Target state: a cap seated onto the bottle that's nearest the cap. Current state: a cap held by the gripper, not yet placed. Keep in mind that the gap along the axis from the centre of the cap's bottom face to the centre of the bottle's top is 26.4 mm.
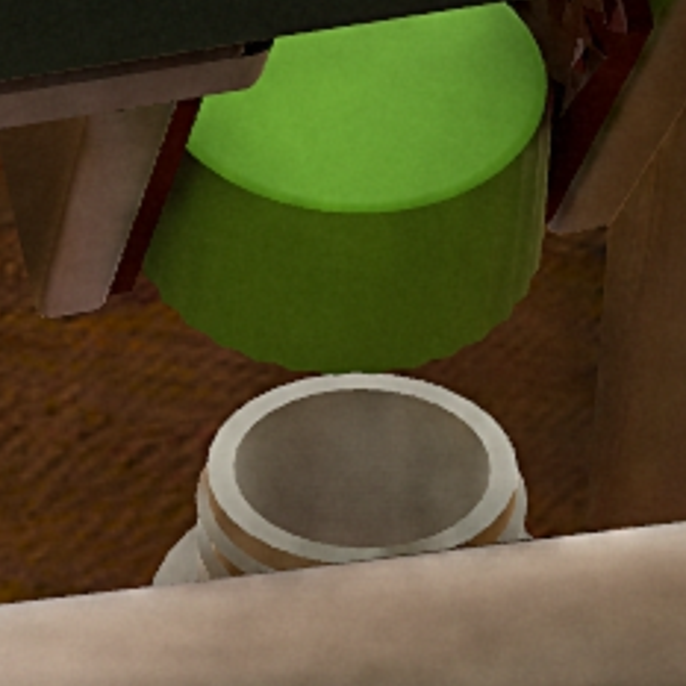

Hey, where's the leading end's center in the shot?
(337, 230)
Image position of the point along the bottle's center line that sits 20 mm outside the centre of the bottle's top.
(366, 265)
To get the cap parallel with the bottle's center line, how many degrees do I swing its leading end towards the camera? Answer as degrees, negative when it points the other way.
8
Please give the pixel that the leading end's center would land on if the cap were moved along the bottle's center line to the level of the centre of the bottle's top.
(333, 498)
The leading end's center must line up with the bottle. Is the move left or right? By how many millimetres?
right, 2.2 mm
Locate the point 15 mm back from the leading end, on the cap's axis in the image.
(348, 85)
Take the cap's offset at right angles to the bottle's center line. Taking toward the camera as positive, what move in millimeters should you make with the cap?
-4.1 mm
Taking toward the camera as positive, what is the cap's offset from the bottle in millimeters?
4.1 mm
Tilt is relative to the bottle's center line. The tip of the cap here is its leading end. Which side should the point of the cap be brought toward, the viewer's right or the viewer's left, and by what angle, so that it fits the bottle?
The viewer's right, 2°
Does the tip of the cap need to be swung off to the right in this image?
Yes.
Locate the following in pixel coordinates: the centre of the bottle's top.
(362, 467)
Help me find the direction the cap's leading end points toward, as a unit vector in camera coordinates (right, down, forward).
[-0.03, 0.67, 0.74]
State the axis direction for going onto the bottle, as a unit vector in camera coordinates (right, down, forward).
[0.01, 0.76, 0.65]
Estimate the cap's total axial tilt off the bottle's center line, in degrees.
8°
